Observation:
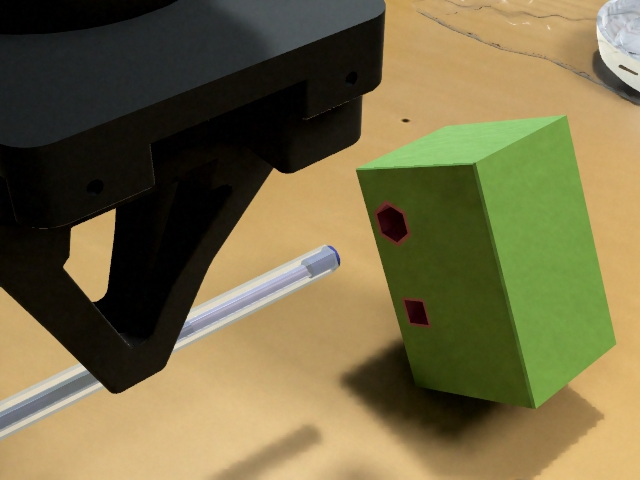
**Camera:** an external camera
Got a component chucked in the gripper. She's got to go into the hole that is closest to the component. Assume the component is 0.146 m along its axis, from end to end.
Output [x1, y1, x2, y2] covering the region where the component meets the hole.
[270, 100, 510, 340]
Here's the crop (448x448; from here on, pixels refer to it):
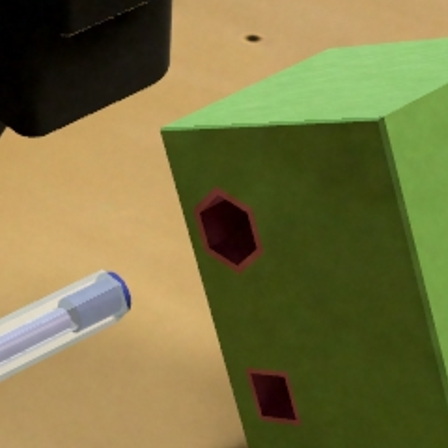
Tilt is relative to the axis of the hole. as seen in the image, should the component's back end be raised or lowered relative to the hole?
it should be lowered.
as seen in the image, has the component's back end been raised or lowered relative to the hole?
it's been raised.
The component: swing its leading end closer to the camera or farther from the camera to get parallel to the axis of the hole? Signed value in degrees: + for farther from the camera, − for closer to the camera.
4
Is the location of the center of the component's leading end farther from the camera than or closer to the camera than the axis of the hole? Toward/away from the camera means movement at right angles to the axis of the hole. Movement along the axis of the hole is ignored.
Farther
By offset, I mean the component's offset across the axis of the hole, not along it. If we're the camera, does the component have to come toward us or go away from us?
toward us
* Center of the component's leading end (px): (117, 289)
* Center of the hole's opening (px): (227, 230)
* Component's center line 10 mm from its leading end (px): (63, 315)
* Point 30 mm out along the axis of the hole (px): (83, 308)
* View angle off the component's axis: 58 deg
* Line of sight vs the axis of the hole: 50 deg
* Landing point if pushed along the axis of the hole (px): (218, 234)
